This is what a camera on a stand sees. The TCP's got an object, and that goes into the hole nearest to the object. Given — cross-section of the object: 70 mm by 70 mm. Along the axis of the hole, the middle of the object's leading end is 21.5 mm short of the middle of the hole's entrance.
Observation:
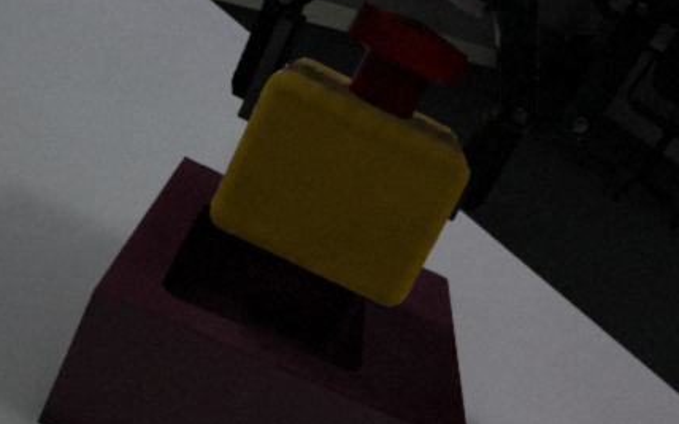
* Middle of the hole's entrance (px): [276, 281]
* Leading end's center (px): [311, 240]
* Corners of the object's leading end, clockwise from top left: [245, 181], [393, 252], [392, 312], [207, 226]
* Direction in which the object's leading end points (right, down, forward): [-0.45, 0.86, 0.23]
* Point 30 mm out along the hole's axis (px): [310, 215]
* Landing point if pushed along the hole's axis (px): [287, 287]
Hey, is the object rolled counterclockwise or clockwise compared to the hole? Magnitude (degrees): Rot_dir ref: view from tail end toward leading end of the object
Clockwise, 5°
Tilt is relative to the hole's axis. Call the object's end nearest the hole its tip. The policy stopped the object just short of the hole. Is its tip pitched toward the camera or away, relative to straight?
Its tip is pitched toward the camera.
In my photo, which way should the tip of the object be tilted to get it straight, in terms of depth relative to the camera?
Away from the camera
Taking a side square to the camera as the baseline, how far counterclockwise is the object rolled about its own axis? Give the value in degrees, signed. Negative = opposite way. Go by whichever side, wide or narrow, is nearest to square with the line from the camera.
2
